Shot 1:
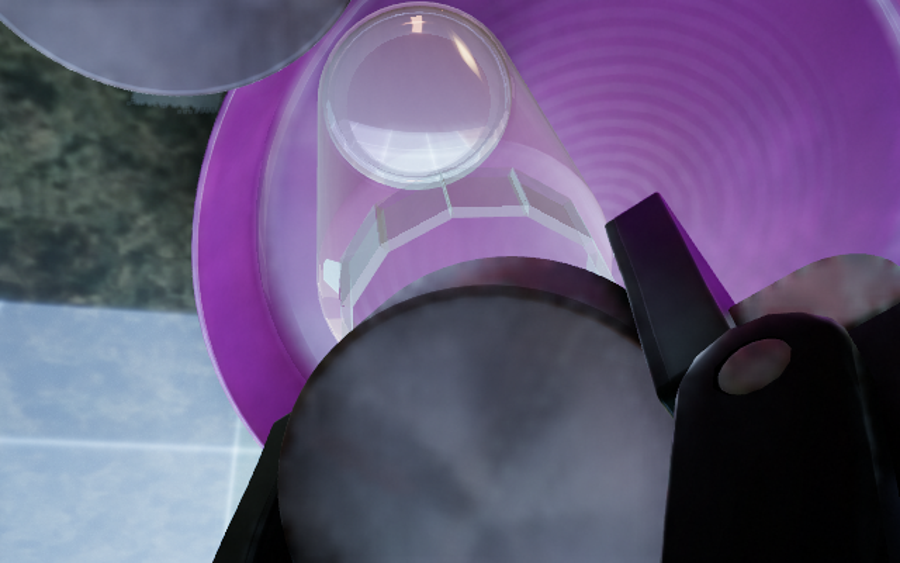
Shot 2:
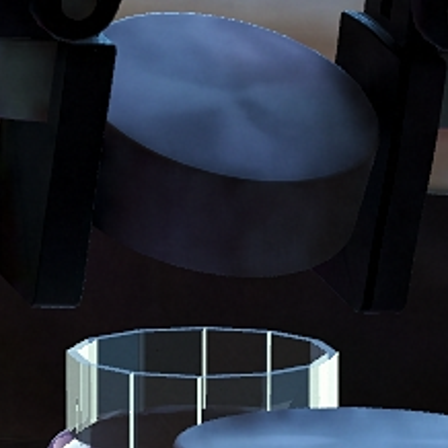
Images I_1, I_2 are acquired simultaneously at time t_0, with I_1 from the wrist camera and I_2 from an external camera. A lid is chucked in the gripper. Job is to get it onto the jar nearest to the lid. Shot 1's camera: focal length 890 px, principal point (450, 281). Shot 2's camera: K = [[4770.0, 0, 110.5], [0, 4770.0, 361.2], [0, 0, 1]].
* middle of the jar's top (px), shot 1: (481, 331)
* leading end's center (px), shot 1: (516, 451)
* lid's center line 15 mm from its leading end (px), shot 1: (495, 515)
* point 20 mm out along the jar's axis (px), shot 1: (510, 433)
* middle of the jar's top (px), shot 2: (202, 351)
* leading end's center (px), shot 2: (202, 187)
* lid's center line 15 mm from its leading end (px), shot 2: (227, 95)
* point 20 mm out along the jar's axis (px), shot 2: (202, 207)
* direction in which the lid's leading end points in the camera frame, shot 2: [-0.21, 0.81, 0.55]
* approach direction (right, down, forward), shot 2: [0.00, 0.98, 0.19]
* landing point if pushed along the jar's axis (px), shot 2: (201, 351)
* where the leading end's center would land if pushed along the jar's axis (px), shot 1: (482, 332)

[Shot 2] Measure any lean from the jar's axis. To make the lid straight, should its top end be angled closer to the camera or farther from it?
It should be angled farther from the camera.

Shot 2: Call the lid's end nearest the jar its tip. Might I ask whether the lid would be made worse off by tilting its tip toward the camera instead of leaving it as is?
No

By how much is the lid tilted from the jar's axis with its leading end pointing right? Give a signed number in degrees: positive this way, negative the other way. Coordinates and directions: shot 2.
-12.9

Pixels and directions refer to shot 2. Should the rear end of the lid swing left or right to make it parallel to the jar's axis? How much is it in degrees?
left, 12.9°

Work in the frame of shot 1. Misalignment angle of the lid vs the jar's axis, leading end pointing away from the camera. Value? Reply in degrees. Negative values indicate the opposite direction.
23.1

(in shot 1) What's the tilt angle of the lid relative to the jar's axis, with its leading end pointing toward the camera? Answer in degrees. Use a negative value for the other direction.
-23.1

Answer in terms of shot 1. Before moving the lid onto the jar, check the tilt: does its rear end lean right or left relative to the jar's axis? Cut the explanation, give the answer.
left

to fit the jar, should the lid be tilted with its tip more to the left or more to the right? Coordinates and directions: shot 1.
left
